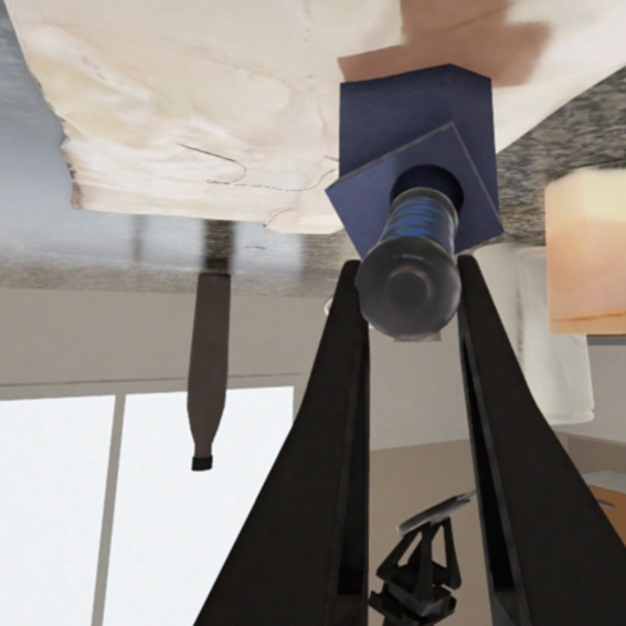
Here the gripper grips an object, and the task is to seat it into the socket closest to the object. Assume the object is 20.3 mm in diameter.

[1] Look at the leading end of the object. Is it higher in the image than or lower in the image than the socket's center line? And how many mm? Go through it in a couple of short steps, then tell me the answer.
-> Leading end at (422, 221), socket at (426, 201)
Gap along the axis ≈ 17.1 mm
Pushed straight in, it lands at (425, 207)
Its miss has a component of 6.6 px down in the image
Scale that way ≈ 3.03 px/mm
Offset = 6.6 / 3.03 = 2.2 mm
=> 2.2 mm lower
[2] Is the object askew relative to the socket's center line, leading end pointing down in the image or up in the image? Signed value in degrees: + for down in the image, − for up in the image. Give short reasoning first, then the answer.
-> Leading end at (422, 221)
50 mm back along its center line: (409, 277)
If it were straight, that would be at (406, 282)
The difference has a component of 4.5 px up in the image
At about 4.63 px/mm, that's 4.5 / 4.63 = 1.0 mm
Its rear end leans asin(1.0 / 50) = 1° that way, so its leading end points down in the image
=> 1
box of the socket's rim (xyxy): [389, 164, 464, 237]
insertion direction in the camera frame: [0.12, -0.22, 0.97]
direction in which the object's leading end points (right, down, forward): [0.11, -0.20, 0.97]
